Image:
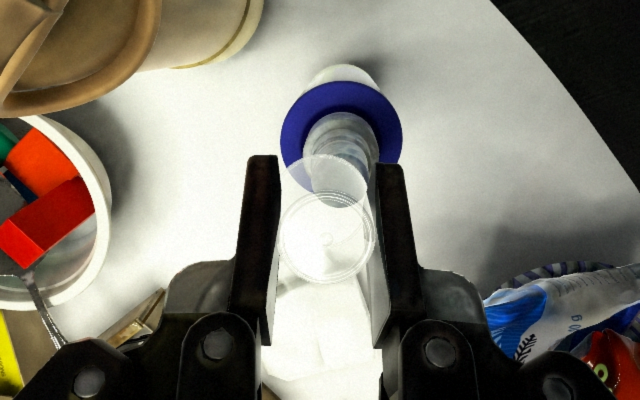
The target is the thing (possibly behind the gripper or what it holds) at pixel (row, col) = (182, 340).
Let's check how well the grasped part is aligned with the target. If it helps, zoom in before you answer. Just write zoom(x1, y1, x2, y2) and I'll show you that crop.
zoom(230, 120, 400, 290)
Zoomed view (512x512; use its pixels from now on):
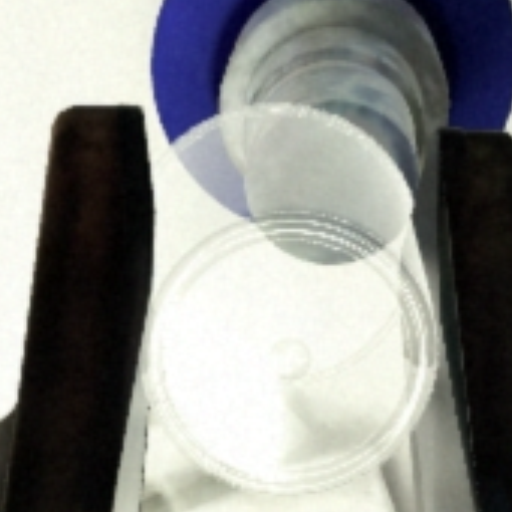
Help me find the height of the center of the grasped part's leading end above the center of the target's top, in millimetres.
10.0 mm
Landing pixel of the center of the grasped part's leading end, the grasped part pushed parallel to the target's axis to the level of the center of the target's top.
[278, 213]
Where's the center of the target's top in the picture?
[332, 187]
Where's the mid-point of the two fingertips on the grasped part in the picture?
[285, 188]
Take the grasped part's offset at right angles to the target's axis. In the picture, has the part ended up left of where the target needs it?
Yes
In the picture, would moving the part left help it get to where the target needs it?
No
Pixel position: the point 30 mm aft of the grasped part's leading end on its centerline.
[288, 347]
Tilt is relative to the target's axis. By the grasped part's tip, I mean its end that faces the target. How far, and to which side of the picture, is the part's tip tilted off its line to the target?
4° to the left
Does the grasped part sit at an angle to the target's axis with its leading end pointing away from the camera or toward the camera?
away
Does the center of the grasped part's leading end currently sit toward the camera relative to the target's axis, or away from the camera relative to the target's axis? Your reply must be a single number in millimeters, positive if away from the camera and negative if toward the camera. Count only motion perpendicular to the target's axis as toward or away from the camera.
3.1
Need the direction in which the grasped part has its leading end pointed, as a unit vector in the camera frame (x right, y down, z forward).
[-0.03, -0.23, 0.97]
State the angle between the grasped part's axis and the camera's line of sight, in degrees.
14°
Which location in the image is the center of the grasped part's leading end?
[274, 248]
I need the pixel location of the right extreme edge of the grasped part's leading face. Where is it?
[420, 254]
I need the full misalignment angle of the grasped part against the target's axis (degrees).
8°
